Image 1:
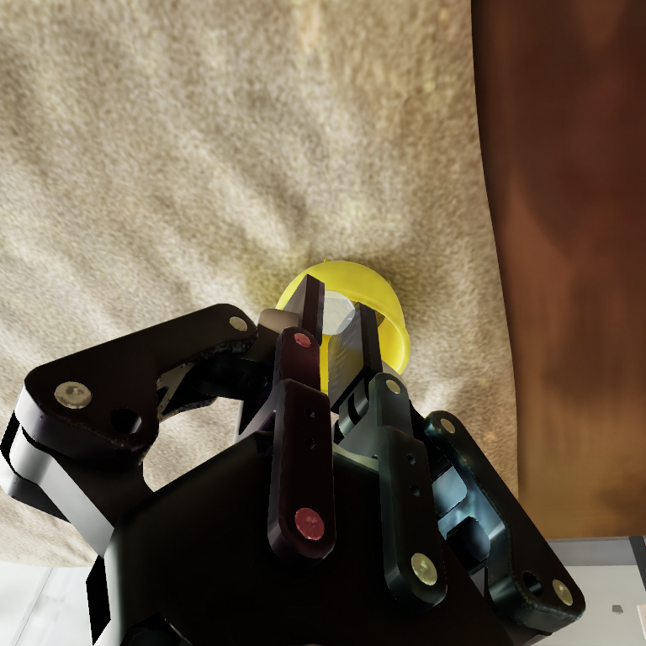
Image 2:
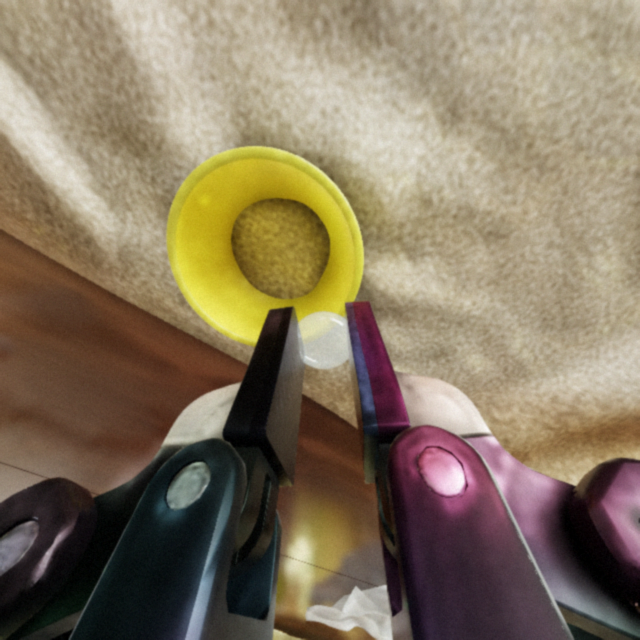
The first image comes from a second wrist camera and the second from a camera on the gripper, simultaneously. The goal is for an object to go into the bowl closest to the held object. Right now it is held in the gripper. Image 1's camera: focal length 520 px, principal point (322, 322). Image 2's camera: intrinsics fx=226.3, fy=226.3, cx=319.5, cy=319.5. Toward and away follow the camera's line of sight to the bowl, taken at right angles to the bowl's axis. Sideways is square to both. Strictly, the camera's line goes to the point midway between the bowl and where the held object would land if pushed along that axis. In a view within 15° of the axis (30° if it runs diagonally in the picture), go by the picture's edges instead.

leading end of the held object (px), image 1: (329, 307)
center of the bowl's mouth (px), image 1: (335, 350)
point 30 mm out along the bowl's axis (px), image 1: (326, 410)
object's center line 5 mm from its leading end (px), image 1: (328, 316)
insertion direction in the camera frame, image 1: [0.12, -0.68, 0.72]
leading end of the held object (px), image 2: (323, 335)
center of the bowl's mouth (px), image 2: (264, 266)
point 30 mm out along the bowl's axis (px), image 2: (223, 299)
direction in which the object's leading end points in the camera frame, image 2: [0.02, -0.43, 0.90]
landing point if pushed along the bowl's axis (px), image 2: (323, 328)
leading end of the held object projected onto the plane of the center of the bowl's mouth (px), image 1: (331, 297)
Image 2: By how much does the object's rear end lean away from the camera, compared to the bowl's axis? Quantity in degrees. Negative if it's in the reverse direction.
0
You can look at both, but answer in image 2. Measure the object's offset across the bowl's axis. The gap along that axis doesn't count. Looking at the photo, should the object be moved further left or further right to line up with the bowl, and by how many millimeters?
Further left, 24 mm
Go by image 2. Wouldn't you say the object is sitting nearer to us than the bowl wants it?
No
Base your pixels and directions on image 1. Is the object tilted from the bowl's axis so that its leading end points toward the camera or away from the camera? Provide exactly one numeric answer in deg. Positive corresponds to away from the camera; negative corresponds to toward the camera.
+1
